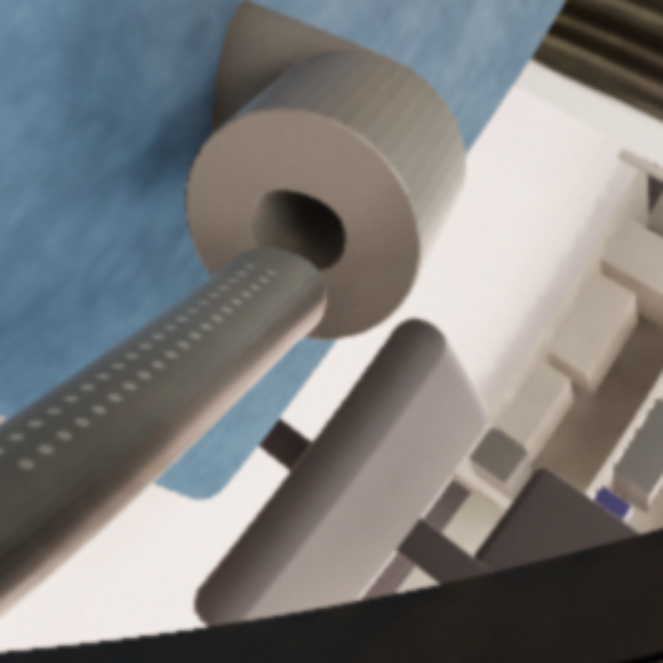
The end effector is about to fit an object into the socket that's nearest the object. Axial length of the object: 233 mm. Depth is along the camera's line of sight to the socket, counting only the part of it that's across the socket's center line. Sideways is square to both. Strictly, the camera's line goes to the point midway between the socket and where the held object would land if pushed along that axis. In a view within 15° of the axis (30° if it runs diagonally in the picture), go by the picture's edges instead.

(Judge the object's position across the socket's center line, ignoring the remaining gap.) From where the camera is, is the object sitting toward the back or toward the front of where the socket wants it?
front
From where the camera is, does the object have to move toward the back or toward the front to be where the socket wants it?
back
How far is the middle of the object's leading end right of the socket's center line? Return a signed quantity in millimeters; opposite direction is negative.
5
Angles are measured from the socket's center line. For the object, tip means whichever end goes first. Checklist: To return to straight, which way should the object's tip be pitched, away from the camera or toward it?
The tip should be pitched 11.7° toward the camera.
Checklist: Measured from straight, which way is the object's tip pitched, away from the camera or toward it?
The tip is pitched 11.7° away from the camera.
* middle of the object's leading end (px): [280, 286]
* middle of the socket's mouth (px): [297, 230]
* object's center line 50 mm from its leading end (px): [181, 369]
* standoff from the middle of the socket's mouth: 28 mm
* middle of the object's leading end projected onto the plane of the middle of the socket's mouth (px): [324, 230]
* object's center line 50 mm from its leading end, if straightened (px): [172, 417]
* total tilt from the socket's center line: 12.8°
